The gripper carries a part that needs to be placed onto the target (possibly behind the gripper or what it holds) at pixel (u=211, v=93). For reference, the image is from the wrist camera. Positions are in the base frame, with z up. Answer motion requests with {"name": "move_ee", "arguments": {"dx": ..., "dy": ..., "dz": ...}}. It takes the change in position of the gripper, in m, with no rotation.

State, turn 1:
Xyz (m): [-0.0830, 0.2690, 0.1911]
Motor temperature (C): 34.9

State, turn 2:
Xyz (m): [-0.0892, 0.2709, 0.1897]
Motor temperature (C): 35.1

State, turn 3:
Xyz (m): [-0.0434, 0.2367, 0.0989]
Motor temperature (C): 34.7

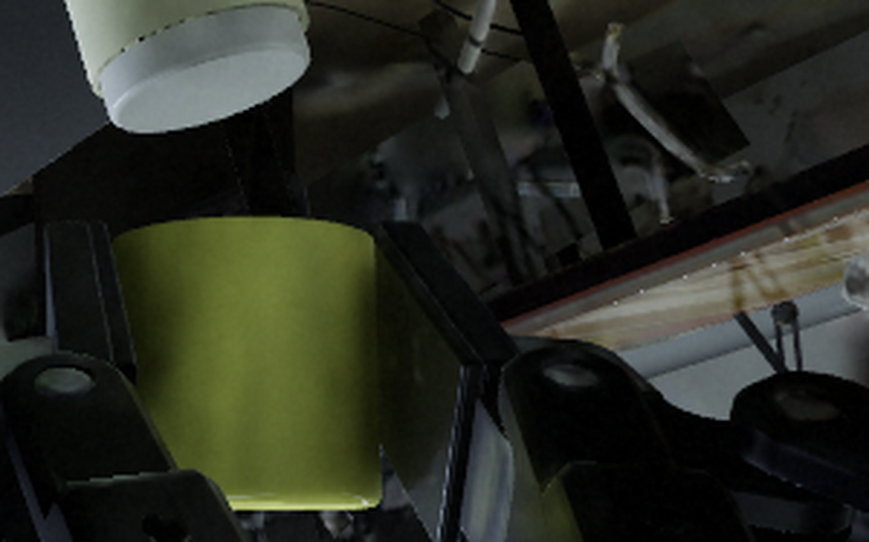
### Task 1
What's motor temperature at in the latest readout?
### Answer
34.7 C
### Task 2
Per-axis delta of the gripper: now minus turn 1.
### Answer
[0.0396, -0.0323, -0.0922]
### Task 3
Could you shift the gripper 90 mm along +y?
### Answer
{"name": "move_ee", "arguments": {"dx": 0.0000, "dy": 0.0900, "dz": 0.0000}}
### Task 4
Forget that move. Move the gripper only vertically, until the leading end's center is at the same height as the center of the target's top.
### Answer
{"name": "move_ee", "arguments": {"dx": 0.0000, "dy": 0.0000, "dz": -0.0186}}
